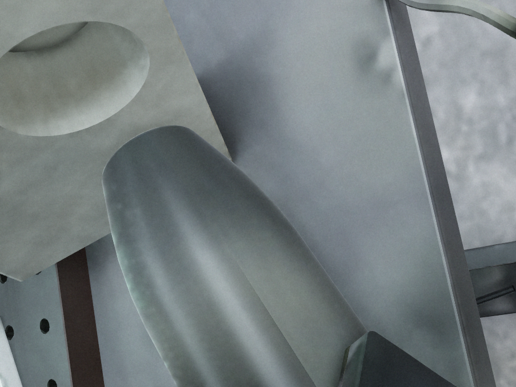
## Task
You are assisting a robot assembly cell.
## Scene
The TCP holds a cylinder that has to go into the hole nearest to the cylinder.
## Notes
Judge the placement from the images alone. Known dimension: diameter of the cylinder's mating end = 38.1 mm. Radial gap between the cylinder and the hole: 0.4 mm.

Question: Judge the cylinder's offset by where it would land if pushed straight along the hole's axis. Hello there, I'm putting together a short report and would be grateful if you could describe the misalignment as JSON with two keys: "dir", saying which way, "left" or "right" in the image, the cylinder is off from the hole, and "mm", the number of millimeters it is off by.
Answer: {"dir": "right", "mm": 8}

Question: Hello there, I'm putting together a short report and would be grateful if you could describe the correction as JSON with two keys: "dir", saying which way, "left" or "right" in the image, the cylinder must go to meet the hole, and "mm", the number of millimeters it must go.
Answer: {"dir": "left", "mm": 8}

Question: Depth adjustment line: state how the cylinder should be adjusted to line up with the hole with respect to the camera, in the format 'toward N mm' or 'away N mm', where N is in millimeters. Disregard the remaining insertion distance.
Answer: toward 11 mm

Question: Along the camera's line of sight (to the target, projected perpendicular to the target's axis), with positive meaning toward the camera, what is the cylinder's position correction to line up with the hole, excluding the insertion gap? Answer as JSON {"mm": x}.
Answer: {"mm": 11}

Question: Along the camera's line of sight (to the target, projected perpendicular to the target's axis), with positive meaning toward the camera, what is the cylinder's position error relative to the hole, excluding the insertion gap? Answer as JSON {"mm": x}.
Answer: {"mm": -11}

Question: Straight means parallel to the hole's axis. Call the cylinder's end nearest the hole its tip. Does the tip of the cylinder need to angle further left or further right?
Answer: Further right
